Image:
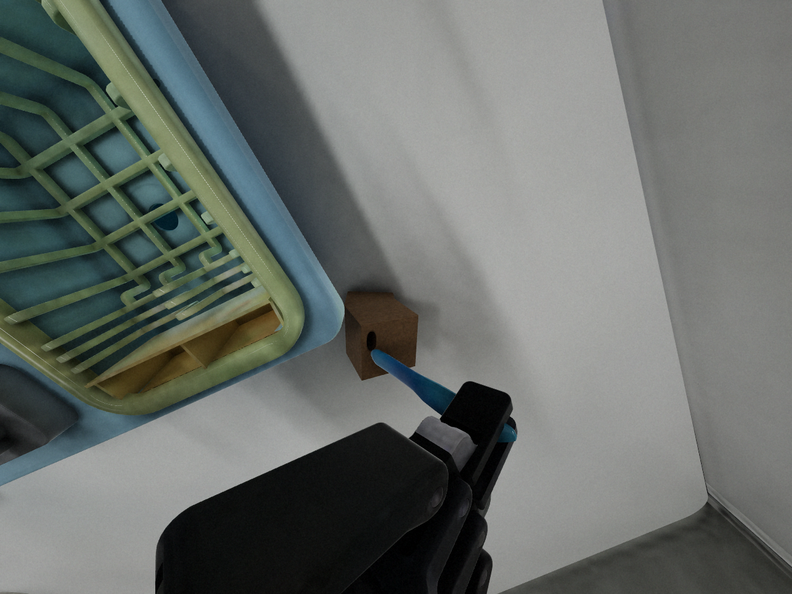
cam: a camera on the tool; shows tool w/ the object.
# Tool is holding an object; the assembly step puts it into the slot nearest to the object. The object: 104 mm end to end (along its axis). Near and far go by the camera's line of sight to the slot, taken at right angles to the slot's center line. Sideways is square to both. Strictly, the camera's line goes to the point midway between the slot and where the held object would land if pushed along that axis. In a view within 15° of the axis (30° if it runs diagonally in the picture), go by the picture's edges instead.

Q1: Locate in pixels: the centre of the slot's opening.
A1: [371, 341]
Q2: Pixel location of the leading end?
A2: [371, 353]
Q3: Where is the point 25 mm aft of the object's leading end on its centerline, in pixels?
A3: [392, 367]
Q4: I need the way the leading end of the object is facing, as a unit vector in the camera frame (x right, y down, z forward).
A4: [-0.61, -0.17, 0.78]
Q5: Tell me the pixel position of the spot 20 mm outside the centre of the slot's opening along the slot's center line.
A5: [382, 354]
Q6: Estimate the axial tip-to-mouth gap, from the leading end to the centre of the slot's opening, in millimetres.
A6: 7.0
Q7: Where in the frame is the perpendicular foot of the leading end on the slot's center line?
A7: [375, 345]
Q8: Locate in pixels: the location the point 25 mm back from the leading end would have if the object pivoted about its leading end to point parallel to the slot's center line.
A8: [386, 373]
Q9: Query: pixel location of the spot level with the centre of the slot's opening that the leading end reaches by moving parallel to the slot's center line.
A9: [368, 348]
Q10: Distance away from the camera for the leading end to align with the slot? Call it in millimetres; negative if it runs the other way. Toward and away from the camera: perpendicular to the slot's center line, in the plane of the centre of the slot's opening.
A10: -3.7
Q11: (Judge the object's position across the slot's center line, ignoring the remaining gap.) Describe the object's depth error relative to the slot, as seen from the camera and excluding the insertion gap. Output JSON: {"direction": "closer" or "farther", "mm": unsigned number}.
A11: {"direction": "farther", "mm": 3.7}
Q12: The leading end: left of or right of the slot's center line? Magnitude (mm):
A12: 5.1 mm left
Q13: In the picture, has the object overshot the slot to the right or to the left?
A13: It has overshot to the left.
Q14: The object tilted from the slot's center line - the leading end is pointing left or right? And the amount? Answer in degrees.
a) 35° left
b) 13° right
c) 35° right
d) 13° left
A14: d
